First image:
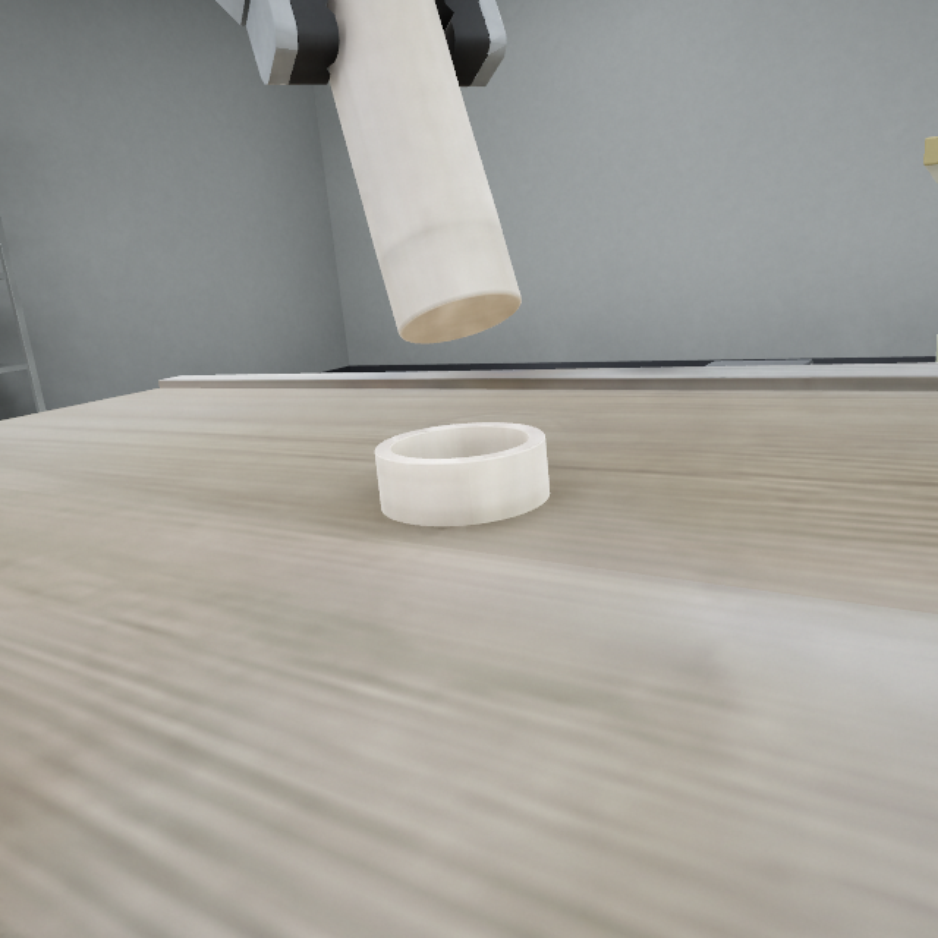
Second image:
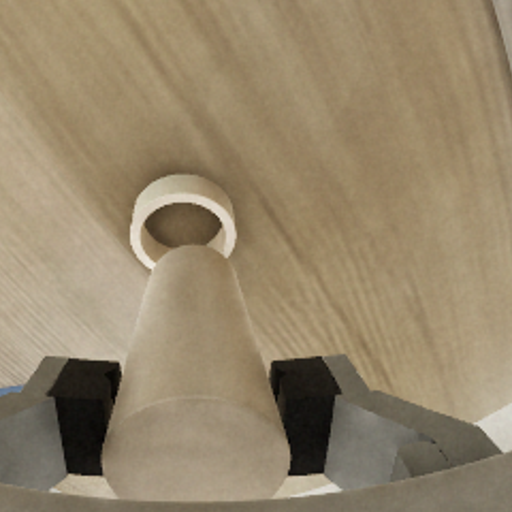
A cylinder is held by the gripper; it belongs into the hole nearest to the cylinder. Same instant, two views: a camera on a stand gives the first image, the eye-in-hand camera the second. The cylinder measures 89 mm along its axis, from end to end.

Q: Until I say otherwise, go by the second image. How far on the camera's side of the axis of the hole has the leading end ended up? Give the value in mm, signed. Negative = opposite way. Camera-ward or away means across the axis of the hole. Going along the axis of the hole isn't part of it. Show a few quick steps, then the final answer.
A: The second image: leading end at [192, 286], hole at [182, 238]
The first image: leading end at [461, 320], hole at [459, 441]
Let g be the gap along the axis, d the offset away from the second image's camera, and s the offset to the right in the second image
s ≈ 3.7 mm
In the second image it looks 16.0 mm out along the axis: 0.6 g + 0.8 d - 0.01 s = 16.0
In the first image it looks 27.5 mm out along the axis: 0.98 g - 0.2 d + 0.09 s = 27.5
Solving: g = 27.6 mm, d = -0.6 mm
Final answer: 0.6

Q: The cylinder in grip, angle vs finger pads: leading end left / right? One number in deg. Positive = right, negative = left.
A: -1

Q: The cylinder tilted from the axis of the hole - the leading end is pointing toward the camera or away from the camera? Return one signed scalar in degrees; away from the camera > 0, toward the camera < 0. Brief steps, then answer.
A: If it were straight, the cylinder would be seen about 43° from end-on
It's seen about 20° from end-on
Its back end leans 43 - 20 = 23° toward the camera, so its leading end points away from the camera
Final answer: 23
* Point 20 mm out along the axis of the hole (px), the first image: [451, 356]
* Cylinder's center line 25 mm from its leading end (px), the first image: [432, 220]
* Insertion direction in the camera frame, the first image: [0.09, 0.96, 0.25]
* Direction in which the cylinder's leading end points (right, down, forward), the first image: [0.27, 0.96, -0.11]
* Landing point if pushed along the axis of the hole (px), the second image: [192, 236]
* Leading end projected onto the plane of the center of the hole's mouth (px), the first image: [471, 438]

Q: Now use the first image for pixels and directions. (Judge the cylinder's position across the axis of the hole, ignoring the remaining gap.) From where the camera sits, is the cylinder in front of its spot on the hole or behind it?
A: behind
